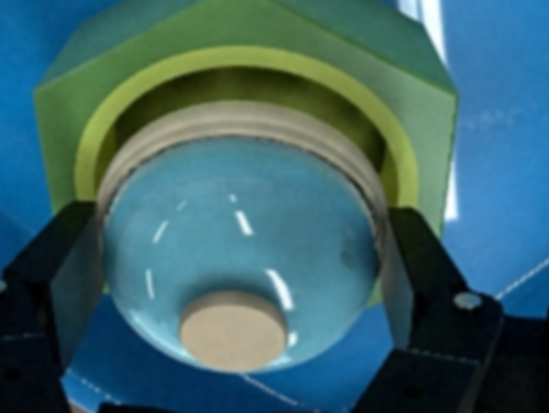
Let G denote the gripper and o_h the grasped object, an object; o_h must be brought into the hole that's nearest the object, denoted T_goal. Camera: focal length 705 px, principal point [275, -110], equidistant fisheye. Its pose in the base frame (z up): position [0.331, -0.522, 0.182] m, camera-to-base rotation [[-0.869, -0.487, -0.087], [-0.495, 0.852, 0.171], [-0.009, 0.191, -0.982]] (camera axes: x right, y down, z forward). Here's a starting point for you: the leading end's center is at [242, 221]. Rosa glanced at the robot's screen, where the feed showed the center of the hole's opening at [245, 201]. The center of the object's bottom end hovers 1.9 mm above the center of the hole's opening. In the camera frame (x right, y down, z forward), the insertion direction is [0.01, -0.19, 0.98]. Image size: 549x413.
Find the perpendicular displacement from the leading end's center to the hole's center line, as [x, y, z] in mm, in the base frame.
[1.8, -4.1, 0.0]
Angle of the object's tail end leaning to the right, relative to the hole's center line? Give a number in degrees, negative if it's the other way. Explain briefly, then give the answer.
Leading end at [242, 221]
30 mm back along its center line: [235, 309]
If it were straight, that would be at [235, 309]
The difference has a component of 0.3 px to the left
At about 5.09 px/mm, that's 0.3 / 5.09 = 0.1 mm
Its tail end leans asin(0.1 / 30) = 0° that way
Final answer: 0
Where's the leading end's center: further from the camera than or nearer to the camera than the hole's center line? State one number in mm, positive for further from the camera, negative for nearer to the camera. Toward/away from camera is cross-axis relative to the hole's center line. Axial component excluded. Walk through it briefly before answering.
Leading end at [242, 221], hole at [245, 201]
Gap along the axis ≈ 1.9 mm
Pushed straight in, it lands at [243, 216]
Its miss has a component of 14.9 px further from the camera
Scale that way ≈ 3.31 px/mm
Offset = 14.9 / 3.31 = 4.5 mm
Final answer: 4.5
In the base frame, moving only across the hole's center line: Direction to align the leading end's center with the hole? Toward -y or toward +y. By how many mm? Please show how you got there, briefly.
Move to the right ≈ 0.2 mm, along [-0.91, -0.42, 0.00]
Move further from the camera ≈ -4.5 mm, along [-0.42, 0.91, 0.00]
y: 0.2 × -0.42 + -4.5 × 0.91 = -4.2 mm
Final answer: 4.2 mm -y
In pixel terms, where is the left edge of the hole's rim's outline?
[93, 184]
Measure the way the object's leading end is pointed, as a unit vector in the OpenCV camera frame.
[0.01, -0.19, 0.98]
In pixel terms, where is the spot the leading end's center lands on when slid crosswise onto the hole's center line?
[244, 206]
